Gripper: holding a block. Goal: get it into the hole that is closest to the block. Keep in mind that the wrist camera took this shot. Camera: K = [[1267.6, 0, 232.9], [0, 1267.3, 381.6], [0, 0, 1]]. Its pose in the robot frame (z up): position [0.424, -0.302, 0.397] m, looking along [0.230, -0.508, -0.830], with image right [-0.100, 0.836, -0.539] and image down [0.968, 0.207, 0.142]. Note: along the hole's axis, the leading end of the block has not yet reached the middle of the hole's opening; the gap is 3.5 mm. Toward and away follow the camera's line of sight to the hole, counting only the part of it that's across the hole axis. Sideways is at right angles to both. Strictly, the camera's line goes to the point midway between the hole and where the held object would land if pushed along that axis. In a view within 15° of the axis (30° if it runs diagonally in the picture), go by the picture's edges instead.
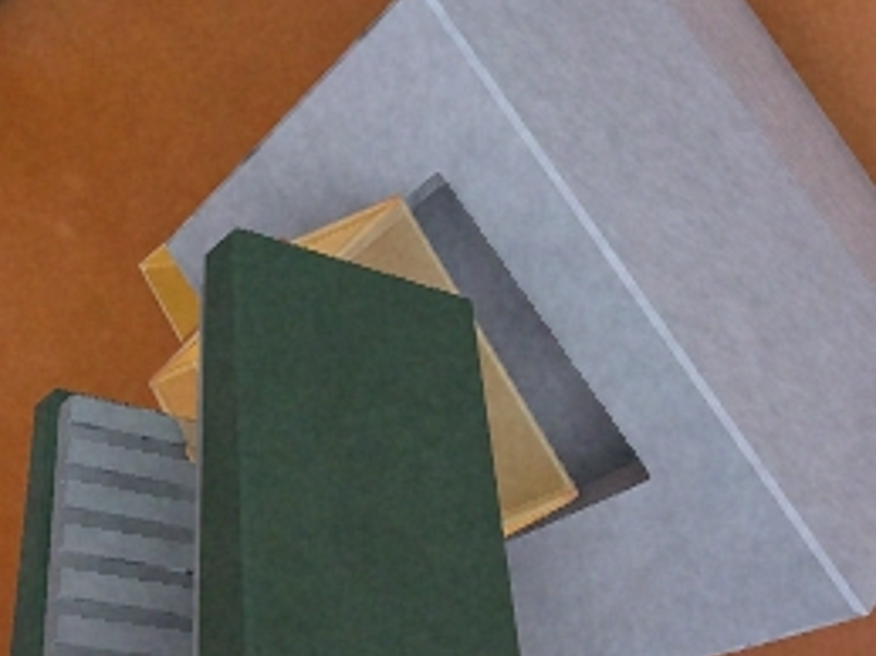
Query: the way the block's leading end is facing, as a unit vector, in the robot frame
[-0.20, 0.27, -0.94]
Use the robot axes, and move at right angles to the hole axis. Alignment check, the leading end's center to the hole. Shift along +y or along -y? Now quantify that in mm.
+y, 2.3 mm
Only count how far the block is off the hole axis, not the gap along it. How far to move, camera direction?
2.5 mm toward the camera.
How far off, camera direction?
2.5 mm too far from the camera.
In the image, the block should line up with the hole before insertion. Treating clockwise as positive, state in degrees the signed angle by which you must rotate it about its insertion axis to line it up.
+3°
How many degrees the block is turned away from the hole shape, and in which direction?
3° counterclockwise
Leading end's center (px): (397, 407)
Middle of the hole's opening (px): (438, 389)
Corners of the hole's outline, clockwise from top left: (264, 317), (438, 170), (653, 478), (437, 572)
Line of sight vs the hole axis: 45°
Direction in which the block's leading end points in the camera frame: [0.75, -0.27, 0.60]
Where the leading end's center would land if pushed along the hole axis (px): (418, 392)
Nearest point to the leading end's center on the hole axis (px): (417, 404)
